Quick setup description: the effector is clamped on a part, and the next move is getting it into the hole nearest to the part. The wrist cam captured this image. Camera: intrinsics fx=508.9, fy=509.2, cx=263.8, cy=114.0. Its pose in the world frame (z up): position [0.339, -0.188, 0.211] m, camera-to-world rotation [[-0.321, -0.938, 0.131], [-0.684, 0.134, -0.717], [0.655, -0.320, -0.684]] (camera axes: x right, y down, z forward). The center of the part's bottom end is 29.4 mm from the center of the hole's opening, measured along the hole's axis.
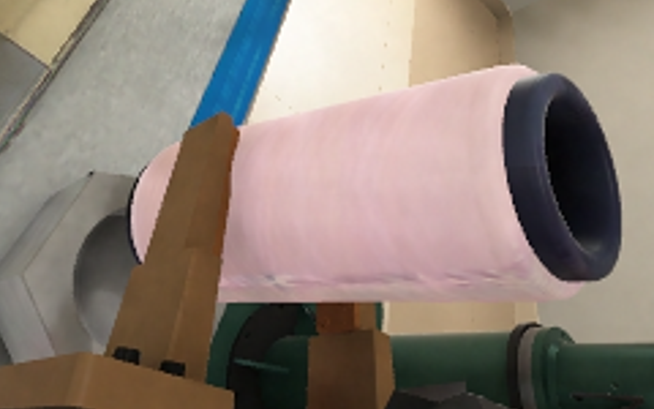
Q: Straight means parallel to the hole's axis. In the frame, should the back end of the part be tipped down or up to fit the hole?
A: up
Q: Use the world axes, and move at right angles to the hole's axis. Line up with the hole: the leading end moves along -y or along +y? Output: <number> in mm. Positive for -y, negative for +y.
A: -6.1
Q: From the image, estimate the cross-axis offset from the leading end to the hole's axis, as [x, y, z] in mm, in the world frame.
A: [-14.1, 6.1, 0.0]
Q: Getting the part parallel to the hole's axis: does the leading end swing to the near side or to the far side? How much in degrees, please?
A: 4° to the near side
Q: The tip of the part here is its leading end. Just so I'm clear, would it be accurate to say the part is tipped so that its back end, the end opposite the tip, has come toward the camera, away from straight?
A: Yes
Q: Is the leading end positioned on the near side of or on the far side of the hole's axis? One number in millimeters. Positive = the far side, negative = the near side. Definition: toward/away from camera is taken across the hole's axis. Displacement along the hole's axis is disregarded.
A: 4.7
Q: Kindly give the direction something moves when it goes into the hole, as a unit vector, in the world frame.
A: [0.00, 0.00, -1.00]
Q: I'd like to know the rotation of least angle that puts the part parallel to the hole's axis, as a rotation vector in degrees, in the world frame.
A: [4, 6, 0]
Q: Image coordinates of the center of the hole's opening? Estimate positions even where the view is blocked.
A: (144, 277)
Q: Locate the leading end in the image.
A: (193, 218)
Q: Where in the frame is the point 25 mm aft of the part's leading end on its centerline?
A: (239, 212)
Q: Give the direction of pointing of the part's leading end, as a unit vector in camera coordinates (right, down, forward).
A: [-0.63, 0.21, 0.74]
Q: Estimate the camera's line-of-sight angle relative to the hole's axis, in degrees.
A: 29
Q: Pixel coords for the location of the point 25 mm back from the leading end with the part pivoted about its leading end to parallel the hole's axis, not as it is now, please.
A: (241, 202)
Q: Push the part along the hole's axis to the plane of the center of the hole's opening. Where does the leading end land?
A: (147, 232)
